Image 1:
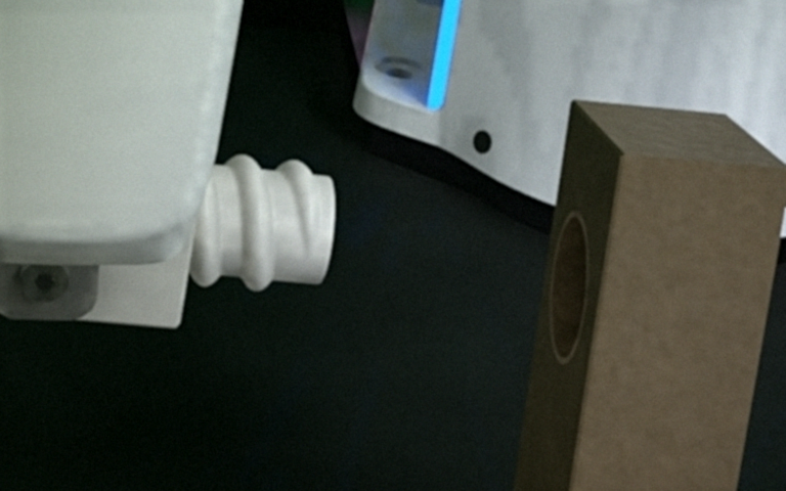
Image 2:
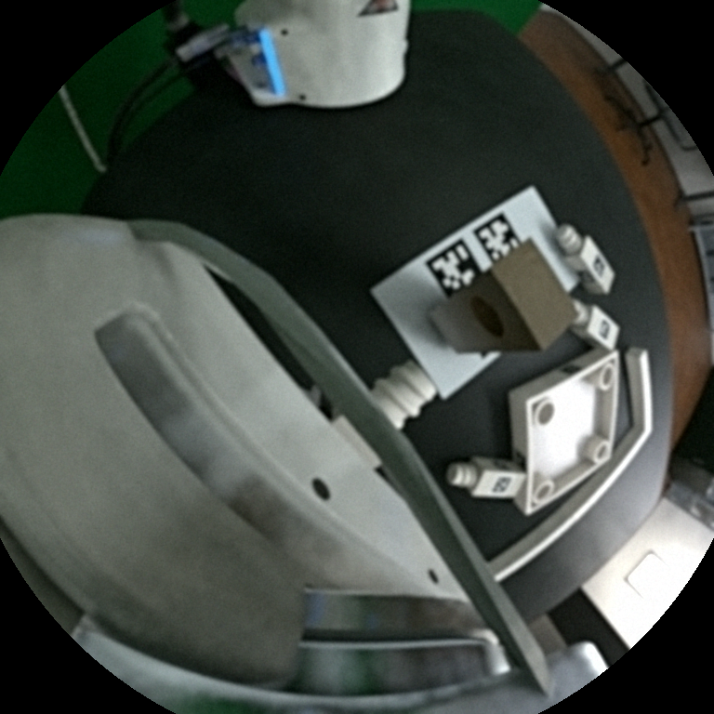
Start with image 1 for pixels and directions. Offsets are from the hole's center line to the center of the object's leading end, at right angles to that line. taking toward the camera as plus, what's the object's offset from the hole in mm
+4.5 mm

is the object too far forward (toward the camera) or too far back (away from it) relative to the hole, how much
too far forward, 4.5 mm

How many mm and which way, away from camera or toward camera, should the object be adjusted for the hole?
4.5 mm away from the camera.

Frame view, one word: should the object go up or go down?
down

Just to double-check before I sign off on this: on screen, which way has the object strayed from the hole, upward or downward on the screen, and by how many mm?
Upward, 6.7 mm

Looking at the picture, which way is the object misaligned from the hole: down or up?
Up

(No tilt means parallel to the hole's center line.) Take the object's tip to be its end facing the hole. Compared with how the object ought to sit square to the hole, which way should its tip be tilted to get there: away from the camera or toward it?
Toward it

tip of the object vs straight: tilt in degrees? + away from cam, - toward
+2.9°
